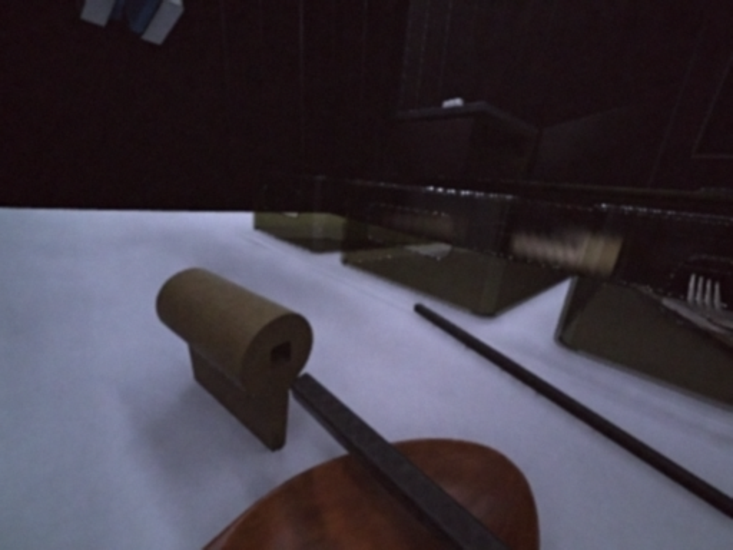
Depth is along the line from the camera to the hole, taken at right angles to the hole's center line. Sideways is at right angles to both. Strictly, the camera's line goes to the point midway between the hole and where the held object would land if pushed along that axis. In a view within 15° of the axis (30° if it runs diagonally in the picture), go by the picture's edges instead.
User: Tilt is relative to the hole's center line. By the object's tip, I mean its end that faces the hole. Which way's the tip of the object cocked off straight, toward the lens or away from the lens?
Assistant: Away
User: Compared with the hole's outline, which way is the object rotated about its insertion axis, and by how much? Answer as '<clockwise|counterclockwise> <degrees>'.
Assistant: counterclockwise 15
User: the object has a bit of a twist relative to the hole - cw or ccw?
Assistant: ccw
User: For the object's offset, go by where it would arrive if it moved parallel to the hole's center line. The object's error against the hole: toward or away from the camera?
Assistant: Away
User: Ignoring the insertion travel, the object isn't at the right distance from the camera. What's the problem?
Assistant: It's too far from the camera.
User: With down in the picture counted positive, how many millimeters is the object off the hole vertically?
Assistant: 3.2 mm
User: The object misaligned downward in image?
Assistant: Yes
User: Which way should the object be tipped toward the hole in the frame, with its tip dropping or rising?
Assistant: dropping
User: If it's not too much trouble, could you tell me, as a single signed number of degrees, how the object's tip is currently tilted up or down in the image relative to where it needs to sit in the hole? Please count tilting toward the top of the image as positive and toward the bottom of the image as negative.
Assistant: +6°
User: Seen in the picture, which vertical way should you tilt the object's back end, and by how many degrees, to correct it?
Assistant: Up, 6°
